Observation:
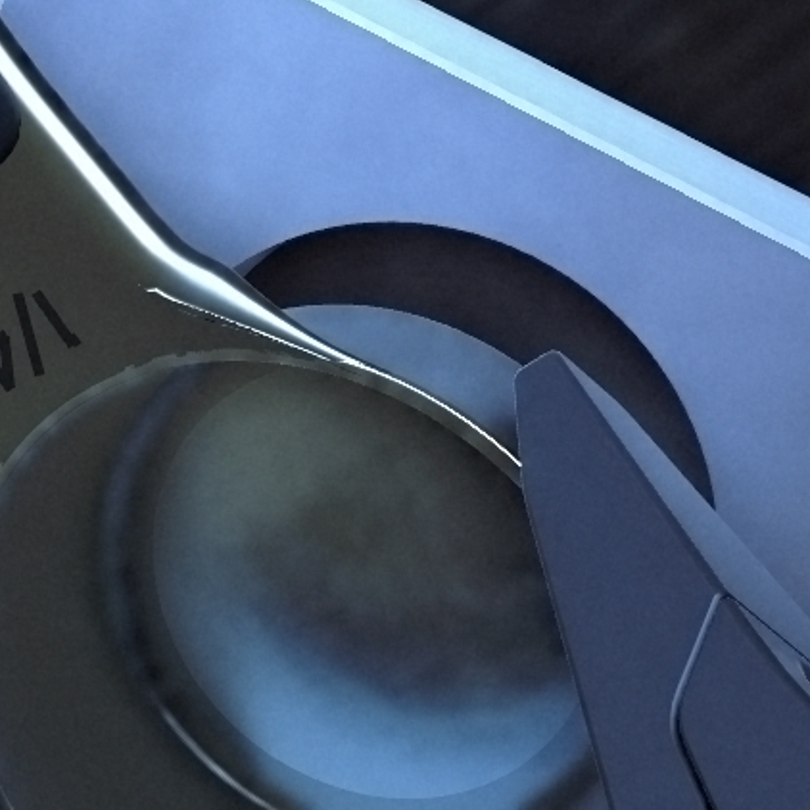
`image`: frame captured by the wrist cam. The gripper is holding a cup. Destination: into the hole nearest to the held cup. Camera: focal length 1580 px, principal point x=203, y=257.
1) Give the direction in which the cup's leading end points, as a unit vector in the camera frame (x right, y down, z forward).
[0.39, -0.21, 0.90]
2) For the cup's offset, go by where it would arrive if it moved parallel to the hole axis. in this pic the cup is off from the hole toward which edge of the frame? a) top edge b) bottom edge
b
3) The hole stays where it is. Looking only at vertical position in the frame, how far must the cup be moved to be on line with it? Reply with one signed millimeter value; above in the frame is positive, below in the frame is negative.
+5 mm
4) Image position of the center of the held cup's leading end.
x=365, y=581
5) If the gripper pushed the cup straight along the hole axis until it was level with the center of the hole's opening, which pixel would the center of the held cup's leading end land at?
x=373, y=570
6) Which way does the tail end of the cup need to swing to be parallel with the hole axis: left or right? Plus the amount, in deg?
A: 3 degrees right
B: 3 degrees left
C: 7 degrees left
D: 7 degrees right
A
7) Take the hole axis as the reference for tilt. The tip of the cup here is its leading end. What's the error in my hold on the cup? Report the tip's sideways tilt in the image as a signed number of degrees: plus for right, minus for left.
3°
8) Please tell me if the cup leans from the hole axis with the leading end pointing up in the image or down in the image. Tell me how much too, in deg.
up, 3 degrees
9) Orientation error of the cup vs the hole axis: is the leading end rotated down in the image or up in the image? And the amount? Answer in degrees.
up, 3 degrees
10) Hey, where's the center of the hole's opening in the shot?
x=397, y=523
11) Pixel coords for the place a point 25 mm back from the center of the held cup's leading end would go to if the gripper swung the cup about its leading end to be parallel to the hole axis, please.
x=288, y=689
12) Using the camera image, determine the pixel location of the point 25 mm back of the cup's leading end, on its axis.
x=272, y=703
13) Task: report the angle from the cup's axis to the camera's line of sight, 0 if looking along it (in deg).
29 degrees
